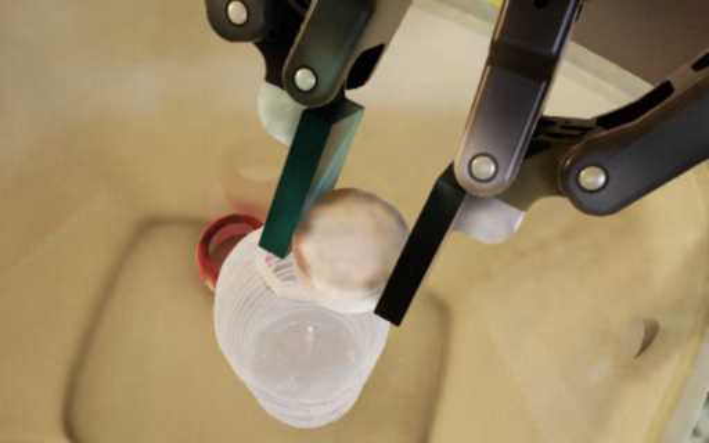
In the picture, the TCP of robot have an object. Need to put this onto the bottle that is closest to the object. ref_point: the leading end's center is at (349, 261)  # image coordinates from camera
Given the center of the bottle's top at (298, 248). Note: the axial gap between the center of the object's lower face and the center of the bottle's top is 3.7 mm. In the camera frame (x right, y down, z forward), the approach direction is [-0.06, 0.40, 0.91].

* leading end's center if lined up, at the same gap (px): (298, 242)
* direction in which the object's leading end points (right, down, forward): [-0.06, 0.46, 0.88]
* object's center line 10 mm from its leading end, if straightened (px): (351, 247)
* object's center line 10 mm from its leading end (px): (351, 244)
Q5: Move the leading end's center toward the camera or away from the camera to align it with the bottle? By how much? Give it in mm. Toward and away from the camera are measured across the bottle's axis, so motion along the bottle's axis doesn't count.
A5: away, 4.4 mm
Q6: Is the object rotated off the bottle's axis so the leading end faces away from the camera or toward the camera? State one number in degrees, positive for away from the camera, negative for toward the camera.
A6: -3.9
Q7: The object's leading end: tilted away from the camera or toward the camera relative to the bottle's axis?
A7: toward
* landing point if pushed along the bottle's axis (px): (348, 266)
